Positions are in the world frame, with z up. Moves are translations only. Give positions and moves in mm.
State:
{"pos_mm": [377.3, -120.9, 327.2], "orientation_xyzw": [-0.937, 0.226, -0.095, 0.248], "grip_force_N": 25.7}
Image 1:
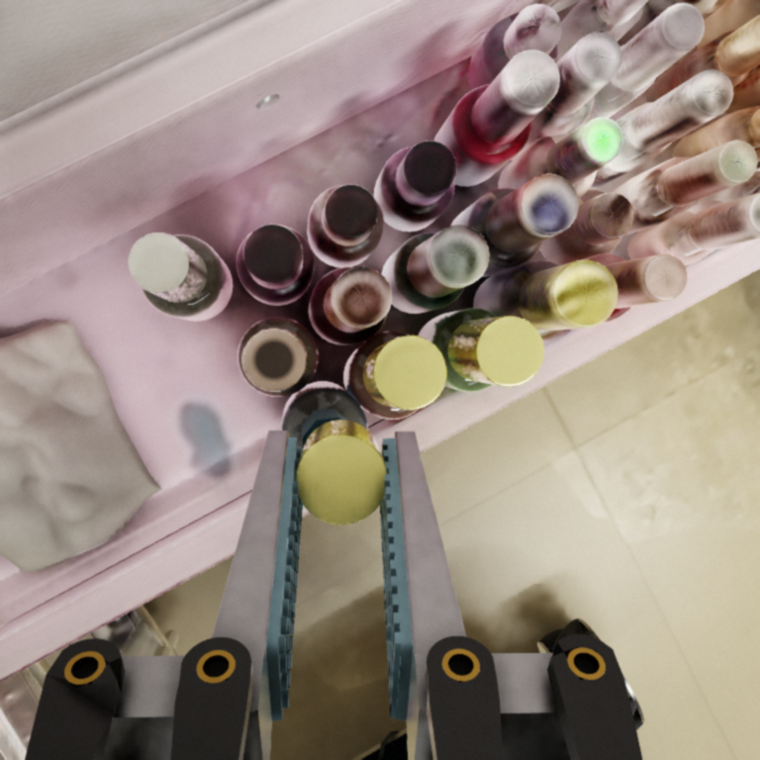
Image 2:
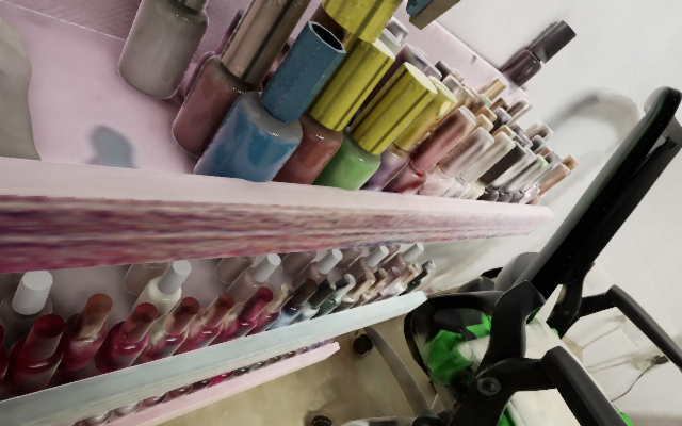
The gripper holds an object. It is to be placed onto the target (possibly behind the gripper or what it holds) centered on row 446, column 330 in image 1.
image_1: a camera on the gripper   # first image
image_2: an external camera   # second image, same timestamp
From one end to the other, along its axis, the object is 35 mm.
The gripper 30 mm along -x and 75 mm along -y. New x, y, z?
[347.3, -195.9, 327.2]
